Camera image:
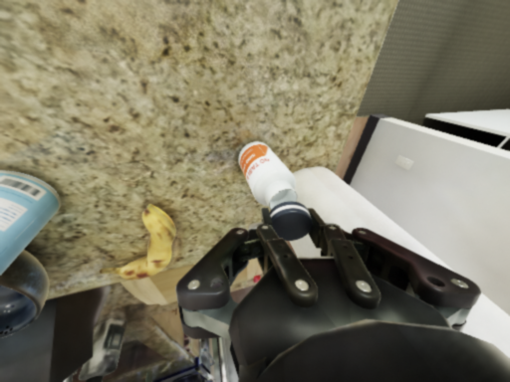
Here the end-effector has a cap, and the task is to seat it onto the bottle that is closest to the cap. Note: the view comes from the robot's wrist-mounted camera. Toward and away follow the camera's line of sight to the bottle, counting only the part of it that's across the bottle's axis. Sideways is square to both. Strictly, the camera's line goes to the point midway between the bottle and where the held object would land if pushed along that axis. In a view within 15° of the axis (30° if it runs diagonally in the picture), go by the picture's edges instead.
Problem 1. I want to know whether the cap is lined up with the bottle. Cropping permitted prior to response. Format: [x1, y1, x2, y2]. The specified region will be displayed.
[240, 160, 340, 260]
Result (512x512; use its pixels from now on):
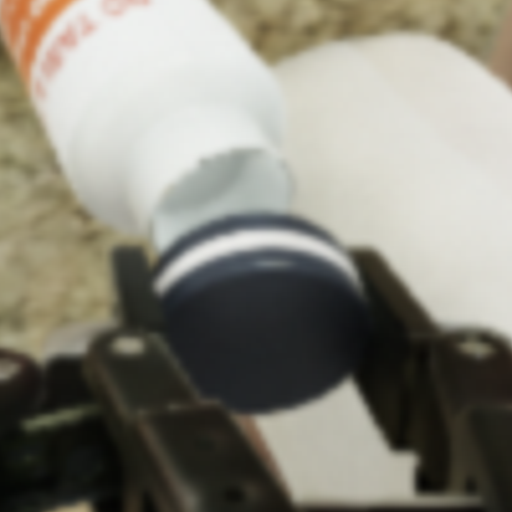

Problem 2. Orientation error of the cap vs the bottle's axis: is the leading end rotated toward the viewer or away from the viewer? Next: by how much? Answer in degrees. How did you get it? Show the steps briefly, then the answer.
Leading end at (247, 290)
10 mm back along its center line: (256, 329)
If it were straight, that would be at (271, 329)
The difference has a component of 5.2 px toward the viewer
At about 3.17 px/mm, that's 5.2 / 3.17 = 1.6 mm
Its rear end leans asin(1.6 / 10) = 9° that way, so its leading end points away from the viewer
Answer: 9° away

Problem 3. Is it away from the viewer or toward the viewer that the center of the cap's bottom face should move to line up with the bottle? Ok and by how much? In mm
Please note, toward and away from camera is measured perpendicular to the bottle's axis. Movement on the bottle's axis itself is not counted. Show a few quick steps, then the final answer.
Leading end at (247, 290), bottle at (222, 211)
Gap along the axis ≈ 15.6 mm
Pushed straight on, it lands at (214, 236)
Its miss has a component of 16.9 px away from the viewer
Scale that way ≈ 3.27 px/mm
Offset = 16.9 / 3.27 = 5.2 mm
Answer: 5.2 mm toward

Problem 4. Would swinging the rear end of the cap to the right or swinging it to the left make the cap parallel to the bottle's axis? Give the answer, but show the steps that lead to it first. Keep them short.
Leading end at (247, 290)
10 mm back along its center line: (256, 329)
If it were straight, that would be at (271, 329)
The difference has a component of 12.9 px to the left
At about 5.52 px/mm, that's 12.9 / 5.52 = 2.3 mm
Its rear end leans asin(2.3 / 10) = 13° that way, so its leading end points to the right
Answer: Right

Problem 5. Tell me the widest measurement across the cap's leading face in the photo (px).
212

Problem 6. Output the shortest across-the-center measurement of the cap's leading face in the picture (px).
148

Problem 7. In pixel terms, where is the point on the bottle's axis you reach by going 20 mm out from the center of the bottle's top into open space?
(268, 281)
